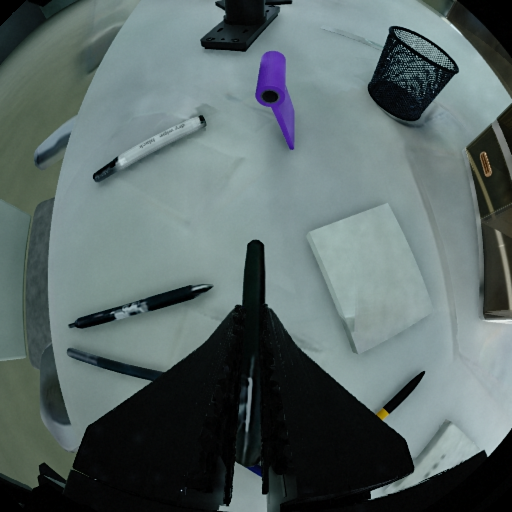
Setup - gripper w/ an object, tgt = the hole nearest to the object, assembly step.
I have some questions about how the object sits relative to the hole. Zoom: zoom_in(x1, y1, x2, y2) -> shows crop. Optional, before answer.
zoom_in(50, 0, 360, 310)
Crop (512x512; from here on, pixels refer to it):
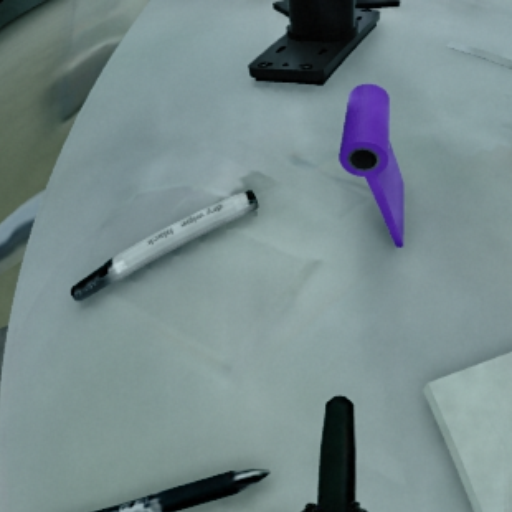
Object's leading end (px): (339, 398)
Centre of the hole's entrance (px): (363, 159)
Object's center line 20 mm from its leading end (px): (338, 464)
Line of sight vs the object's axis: 65 degrees
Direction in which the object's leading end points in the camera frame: [0.02, -0.93, 0.37]
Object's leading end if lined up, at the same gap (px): (341, 401)
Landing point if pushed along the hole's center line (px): (362, 154)

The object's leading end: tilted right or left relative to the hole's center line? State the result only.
Left

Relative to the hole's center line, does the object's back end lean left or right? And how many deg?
3 degrees right

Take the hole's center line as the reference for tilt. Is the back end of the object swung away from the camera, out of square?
No

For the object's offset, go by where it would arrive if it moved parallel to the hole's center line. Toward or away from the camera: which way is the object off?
Toward the camera

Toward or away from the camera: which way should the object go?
Away from the camera
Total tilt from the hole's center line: 10 degrees
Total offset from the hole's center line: 3.3 mm
